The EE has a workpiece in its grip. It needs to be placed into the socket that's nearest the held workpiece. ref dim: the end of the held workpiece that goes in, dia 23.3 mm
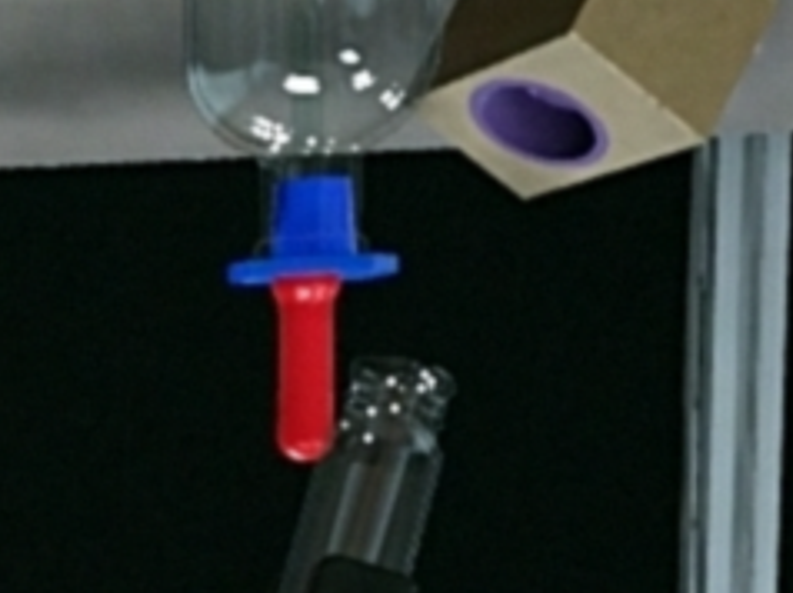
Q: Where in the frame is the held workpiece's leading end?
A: (403, 372)
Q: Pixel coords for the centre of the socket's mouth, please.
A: (537, 124)
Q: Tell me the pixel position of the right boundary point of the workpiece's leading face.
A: (455, 384)
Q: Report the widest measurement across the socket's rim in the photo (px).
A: 122 px
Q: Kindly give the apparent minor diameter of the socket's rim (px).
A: 64 px
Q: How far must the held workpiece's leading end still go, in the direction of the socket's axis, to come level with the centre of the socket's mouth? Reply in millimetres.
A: 73 mm
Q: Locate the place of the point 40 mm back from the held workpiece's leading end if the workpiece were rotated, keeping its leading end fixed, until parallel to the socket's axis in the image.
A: (323, 521)
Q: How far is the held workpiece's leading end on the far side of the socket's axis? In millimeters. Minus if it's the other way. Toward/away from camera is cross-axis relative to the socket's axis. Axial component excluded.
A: -8
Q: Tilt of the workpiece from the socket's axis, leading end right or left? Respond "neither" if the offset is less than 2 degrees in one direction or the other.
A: Left
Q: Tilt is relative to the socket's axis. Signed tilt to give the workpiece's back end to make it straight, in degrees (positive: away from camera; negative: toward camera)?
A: -6°
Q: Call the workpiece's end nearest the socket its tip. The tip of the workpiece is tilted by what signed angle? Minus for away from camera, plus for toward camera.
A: +6°
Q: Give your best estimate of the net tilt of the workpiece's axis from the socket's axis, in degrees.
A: 14 degrees
